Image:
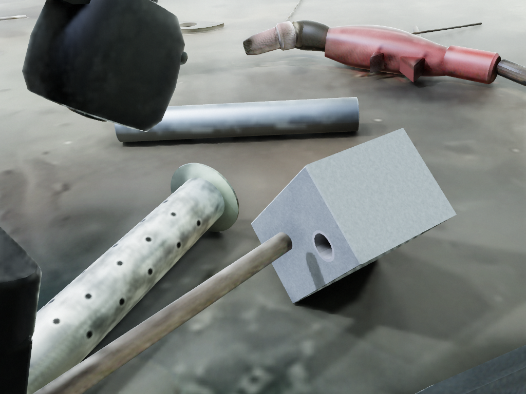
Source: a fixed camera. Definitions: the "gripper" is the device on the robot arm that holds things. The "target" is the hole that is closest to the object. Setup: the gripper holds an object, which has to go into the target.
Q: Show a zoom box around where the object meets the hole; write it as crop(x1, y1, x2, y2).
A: crop(220, 160, 370, 310)
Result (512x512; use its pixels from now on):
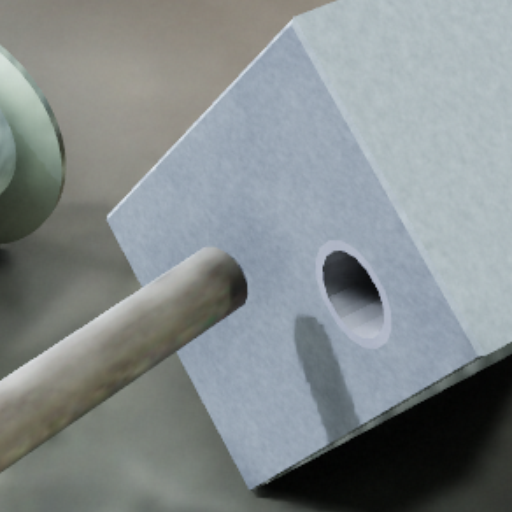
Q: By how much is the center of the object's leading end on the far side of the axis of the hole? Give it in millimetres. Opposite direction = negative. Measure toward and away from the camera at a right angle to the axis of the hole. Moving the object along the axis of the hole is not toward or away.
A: +8.6
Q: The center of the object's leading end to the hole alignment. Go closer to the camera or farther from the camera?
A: Closer
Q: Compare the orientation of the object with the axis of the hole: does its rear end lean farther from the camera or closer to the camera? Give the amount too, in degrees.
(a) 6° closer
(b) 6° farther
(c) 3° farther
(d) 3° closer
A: a
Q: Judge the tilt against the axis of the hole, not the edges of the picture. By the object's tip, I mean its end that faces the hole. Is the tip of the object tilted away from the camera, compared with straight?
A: Yes
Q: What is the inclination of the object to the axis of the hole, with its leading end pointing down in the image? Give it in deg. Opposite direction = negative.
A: -9
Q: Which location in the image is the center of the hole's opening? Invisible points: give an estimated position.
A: (352, 294)
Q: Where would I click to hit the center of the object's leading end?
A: (226, 274)
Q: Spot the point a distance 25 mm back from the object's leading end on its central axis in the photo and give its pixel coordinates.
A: (52, 397)
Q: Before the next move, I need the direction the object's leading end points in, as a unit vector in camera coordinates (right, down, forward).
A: [0.69, -0.43, 0.58]
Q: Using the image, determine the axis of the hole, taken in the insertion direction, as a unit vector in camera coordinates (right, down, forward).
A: [0.81, -0.33, 0.48]
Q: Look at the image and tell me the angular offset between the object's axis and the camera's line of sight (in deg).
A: 55°
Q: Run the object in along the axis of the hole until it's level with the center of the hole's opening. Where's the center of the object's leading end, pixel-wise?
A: (282, 248)
